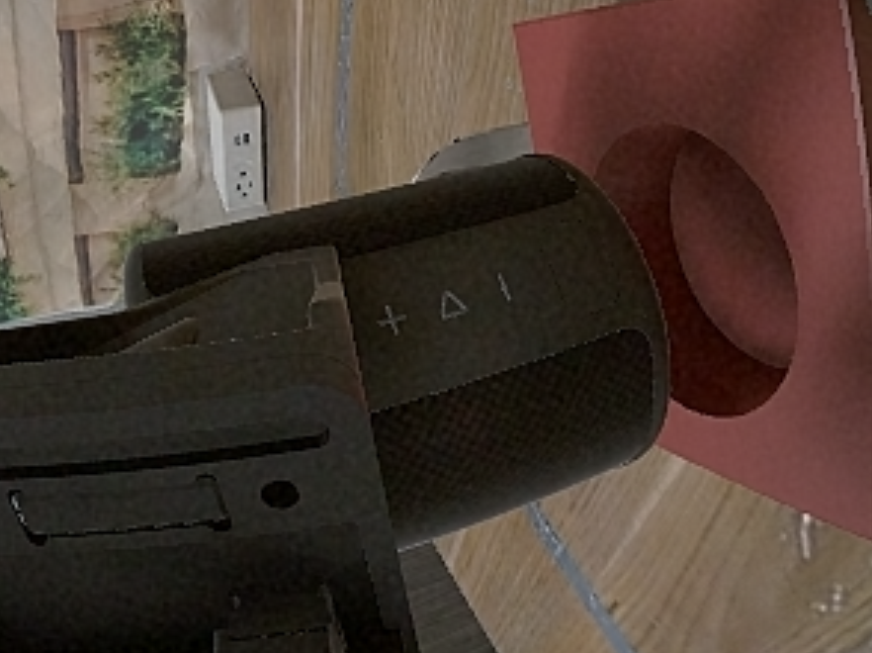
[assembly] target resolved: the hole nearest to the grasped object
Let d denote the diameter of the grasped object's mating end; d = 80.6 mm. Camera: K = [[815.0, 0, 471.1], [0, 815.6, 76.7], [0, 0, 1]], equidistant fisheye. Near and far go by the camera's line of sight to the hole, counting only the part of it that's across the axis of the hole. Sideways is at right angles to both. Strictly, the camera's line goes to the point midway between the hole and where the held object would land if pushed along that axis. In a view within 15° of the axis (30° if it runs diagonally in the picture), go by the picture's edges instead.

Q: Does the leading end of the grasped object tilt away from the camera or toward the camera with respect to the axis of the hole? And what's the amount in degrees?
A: 4 deg toward
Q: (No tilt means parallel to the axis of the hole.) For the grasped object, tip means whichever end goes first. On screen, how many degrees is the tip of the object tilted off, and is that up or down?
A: 2°, down
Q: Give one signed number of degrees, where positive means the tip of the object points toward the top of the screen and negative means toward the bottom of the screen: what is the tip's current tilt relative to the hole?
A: -2
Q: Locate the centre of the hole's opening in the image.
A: (680, 275)
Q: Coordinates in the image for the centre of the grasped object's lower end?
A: (580, 308)
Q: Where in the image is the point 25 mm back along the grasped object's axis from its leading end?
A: (489, 338)
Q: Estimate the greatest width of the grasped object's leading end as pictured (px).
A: 311
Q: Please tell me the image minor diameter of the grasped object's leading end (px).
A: 142
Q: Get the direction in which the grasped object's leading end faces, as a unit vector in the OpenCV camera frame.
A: [0.91, -0.17, 0.38]
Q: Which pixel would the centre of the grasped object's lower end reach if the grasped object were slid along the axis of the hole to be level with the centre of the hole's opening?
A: (681, 268)
